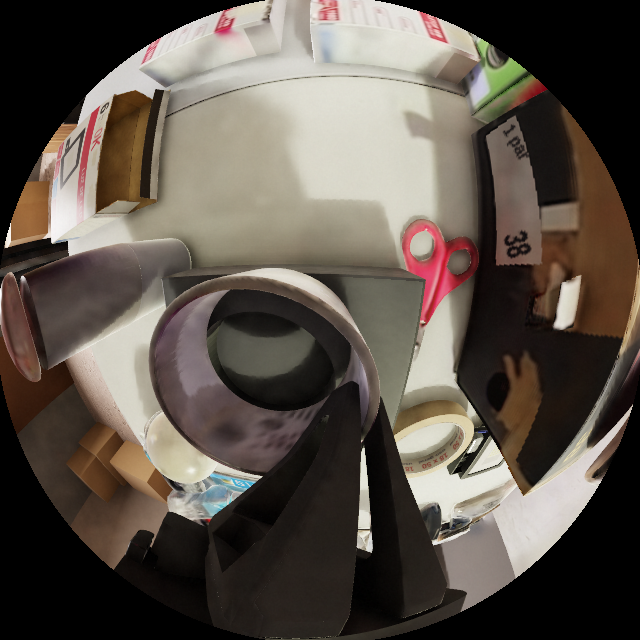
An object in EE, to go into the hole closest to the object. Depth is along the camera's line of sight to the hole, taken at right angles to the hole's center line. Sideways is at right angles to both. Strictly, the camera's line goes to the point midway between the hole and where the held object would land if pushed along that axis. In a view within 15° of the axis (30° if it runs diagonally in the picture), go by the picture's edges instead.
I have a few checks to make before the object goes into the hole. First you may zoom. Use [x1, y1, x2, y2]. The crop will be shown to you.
[50, 120, 430, 500]
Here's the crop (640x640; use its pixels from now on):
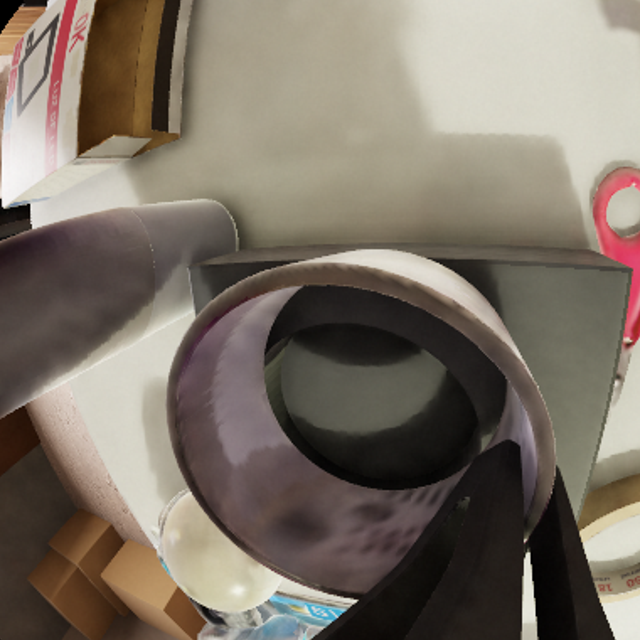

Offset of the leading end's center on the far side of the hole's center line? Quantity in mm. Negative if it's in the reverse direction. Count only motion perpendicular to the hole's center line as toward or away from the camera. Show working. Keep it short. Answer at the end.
Leading end at (378, 390), hole at (357, 440)
Gap along the axis ≈ 4.5 mm
Pushed straight in, it lands at (382, 383)
Its miss has a component of 62.3 px closer to the camera
Scale that way ≈ 2.58 px/mm
Offset = 62.3 / 2.58 = 24.1 mm
=> -24.1

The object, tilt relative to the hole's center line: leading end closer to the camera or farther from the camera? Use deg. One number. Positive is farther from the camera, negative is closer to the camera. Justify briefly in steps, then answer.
If it were straight, the object would be seen about 32° from end-on
It's seen about 27° from end-on
Its rear end leans 32 - 27 = 5° closer to the camera, so its leading end points farther from the camera
=> +5

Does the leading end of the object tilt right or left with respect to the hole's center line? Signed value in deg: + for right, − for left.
-1
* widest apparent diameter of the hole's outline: 241 px
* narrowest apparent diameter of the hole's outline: 187 px
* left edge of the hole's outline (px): (251, 385)
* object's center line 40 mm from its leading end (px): (345, 474)
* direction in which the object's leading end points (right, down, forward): [-0.01, -0.28, 0.96]
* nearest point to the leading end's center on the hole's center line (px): (353, 448)
